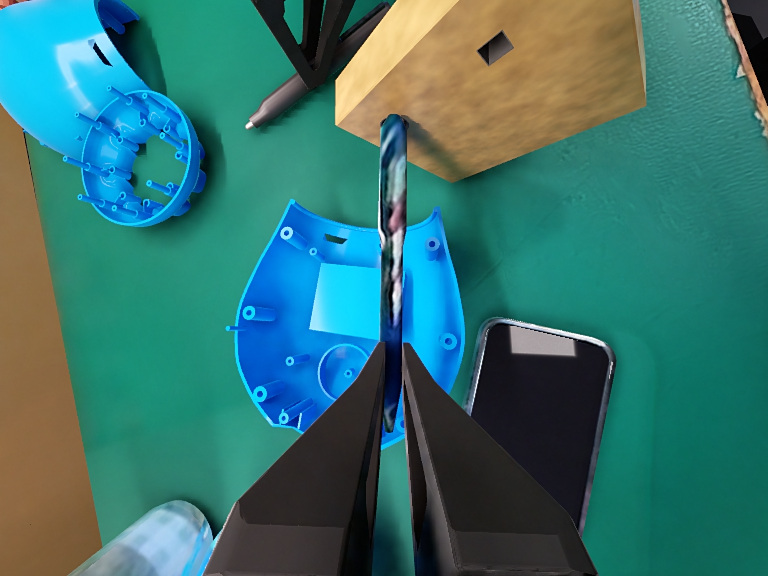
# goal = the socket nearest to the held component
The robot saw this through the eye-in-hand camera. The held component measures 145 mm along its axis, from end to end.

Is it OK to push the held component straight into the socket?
Not yet. Tilt the held component's tail end 3° towards the camera, pivoting on its leading end. Shift the held component 0.008 m away from the camera. Then push it straight in.
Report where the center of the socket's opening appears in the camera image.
[394, 125]
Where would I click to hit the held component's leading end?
[394, 116]
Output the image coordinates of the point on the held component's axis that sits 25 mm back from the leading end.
[393, 173]
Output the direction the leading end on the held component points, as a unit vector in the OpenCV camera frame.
[0.01, -1.00, -0.04]
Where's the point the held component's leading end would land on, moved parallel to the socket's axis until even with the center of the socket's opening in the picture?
[394, 112]
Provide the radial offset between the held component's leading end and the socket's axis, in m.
0.008
